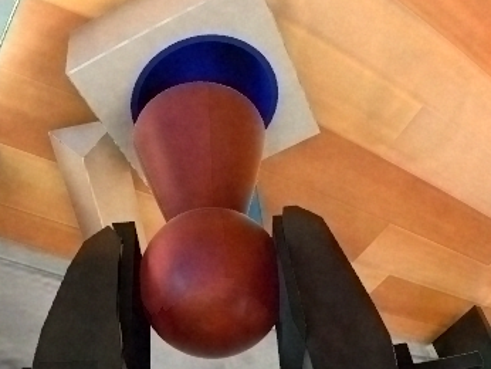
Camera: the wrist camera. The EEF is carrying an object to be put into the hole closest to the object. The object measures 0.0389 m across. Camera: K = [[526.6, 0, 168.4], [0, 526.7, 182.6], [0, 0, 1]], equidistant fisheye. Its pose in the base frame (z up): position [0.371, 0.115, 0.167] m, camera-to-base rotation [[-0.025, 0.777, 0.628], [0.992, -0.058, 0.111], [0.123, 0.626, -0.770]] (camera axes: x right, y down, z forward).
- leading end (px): [199, 139]
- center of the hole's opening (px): [206, 103]
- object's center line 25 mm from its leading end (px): [203, 192]
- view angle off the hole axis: 32°
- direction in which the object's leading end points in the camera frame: [0.00, -0.61, 0.79]
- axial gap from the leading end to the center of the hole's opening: 9.7 mm
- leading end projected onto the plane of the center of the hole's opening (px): [193, 121]
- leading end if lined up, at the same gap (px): [212, 120]

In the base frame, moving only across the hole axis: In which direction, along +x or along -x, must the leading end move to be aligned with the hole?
-x

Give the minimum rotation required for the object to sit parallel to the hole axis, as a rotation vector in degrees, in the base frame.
[-7, 1, 0]

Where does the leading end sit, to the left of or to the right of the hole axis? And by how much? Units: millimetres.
left, 5.2 mm

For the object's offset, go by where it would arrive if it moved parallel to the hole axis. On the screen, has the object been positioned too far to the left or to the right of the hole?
It has been positioned too far to the left.

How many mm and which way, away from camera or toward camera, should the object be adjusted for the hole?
4.8 mm toward the camera.

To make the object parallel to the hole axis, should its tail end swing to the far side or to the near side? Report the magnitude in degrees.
far side, 4°

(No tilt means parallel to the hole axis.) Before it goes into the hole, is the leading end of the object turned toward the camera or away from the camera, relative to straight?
away
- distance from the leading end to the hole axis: 7.1 mm
